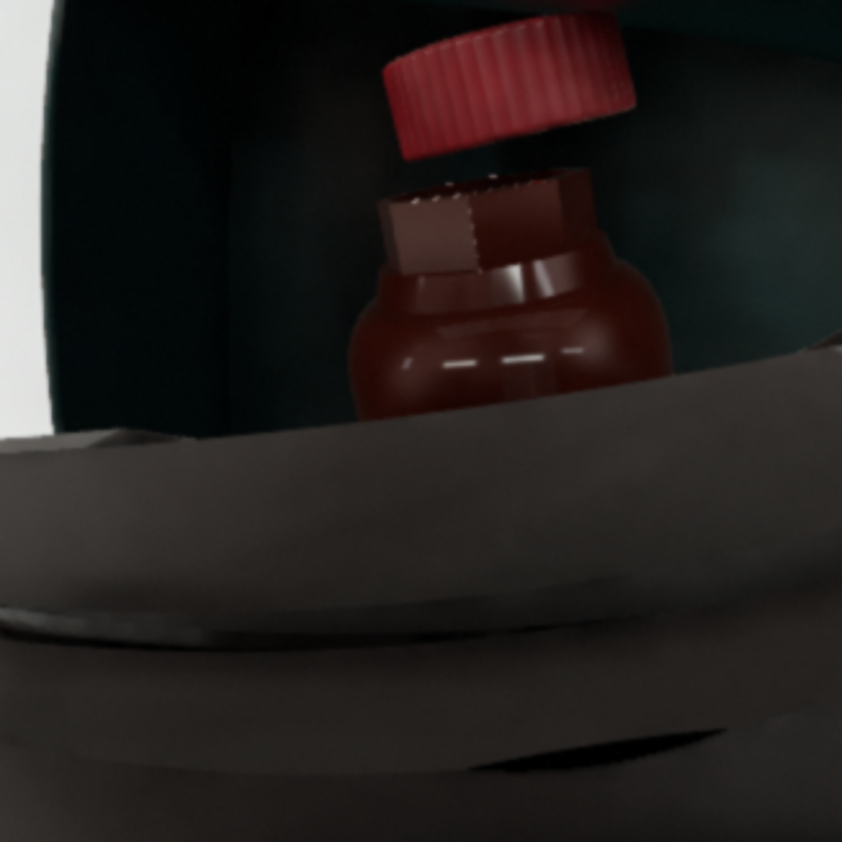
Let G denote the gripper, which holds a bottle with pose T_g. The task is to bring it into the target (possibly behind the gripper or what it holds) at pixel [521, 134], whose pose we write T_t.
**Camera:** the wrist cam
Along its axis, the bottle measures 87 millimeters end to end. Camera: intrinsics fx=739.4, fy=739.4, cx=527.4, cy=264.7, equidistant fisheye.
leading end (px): (480, 183)
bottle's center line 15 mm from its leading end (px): (498, 292)
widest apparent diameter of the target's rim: 210 px
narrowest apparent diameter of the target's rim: 3 px
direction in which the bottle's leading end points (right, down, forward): [-0.15, -0.97, -0.18]
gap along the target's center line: 5 mm
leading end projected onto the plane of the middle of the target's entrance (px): (471, 147)
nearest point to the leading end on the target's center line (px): (529, 168)
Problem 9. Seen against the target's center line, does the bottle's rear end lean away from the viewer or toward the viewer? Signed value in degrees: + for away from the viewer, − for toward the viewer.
0
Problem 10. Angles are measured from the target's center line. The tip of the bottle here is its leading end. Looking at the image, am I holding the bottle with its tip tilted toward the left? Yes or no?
No
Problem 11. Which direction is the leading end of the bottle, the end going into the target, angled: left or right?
right
